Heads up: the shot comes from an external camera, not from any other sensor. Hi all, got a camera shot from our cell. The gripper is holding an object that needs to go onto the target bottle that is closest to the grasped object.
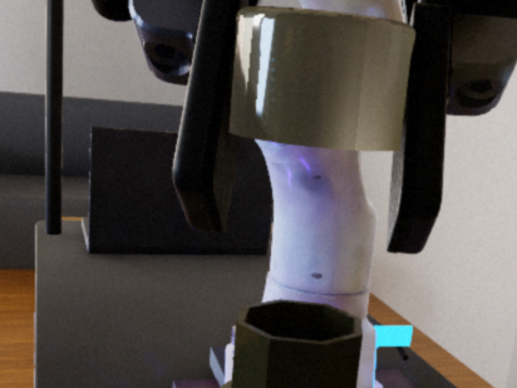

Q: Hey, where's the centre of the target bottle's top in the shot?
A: (300, 320)

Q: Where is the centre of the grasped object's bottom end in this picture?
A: (315, 138)

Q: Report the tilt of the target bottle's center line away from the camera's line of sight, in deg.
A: 71°

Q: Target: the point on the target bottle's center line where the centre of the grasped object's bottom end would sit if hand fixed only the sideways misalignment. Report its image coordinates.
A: (319, 135)

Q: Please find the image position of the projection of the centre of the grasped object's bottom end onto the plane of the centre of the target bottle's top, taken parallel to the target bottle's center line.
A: (296, 328)

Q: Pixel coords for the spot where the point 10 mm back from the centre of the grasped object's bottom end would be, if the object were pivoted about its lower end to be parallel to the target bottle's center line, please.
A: (321, 78)

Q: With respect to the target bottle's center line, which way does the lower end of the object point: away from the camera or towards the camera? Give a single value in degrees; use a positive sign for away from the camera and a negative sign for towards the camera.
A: 0

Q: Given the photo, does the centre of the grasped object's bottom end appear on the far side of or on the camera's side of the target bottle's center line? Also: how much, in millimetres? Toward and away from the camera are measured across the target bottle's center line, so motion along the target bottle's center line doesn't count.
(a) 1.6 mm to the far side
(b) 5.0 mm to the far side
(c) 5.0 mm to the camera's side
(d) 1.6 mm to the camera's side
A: c

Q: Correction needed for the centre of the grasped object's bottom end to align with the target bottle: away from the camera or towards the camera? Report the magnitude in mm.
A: away, 5.0 mm
